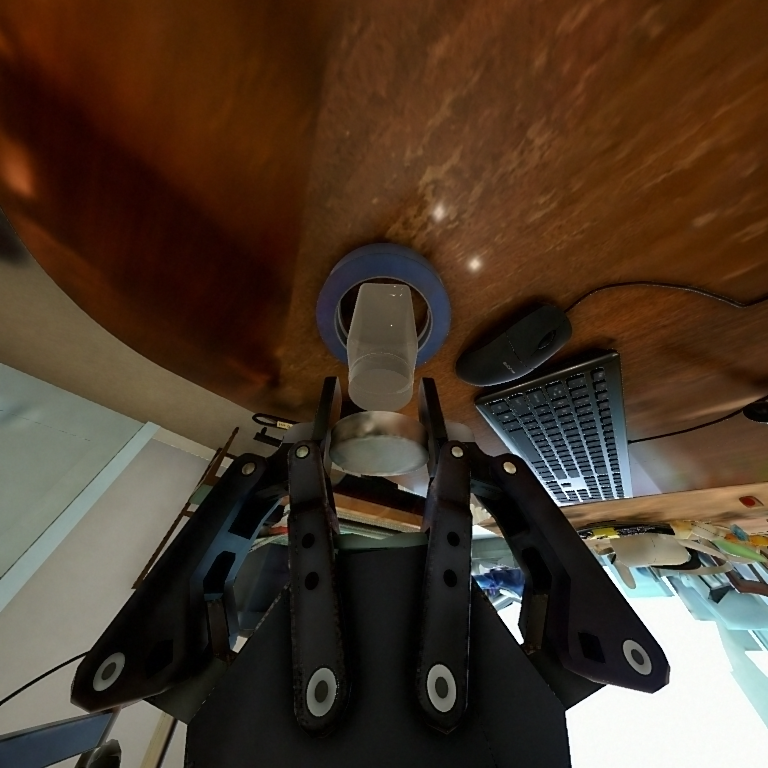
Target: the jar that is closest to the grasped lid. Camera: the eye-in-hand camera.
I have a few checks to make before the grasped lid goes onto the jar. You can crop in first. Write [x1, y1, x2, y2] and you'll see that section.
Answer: [300, 340, 440, 480]
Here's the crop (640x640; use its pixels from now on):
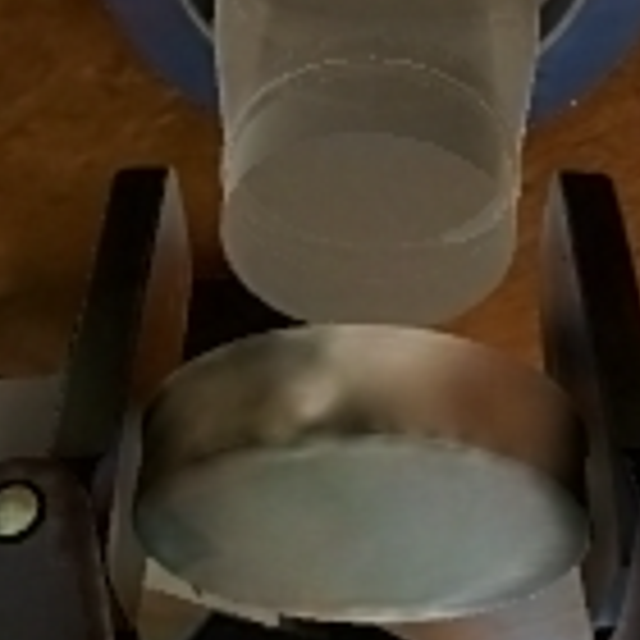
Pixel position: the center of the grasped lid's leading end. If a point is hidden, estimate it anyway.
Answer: (364, 445)
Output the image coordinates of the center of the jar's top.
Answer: (368, 244)
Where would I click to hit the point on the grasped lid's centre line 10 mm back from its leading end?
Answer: (360, 539)
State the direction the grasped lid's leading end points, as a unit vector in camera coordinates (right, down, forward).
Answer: [0.02, -0.75, 0.66]
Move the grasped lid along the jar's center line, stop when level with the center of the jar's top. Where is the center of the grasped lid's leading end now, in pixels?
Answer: (372, 242)
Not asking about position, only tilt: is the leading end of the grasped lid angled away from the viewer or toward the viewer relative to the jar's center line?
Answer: toward
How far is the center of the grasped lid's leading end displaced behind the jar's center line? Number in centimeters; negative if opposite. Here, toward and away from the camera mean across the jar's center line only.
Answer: 0.0
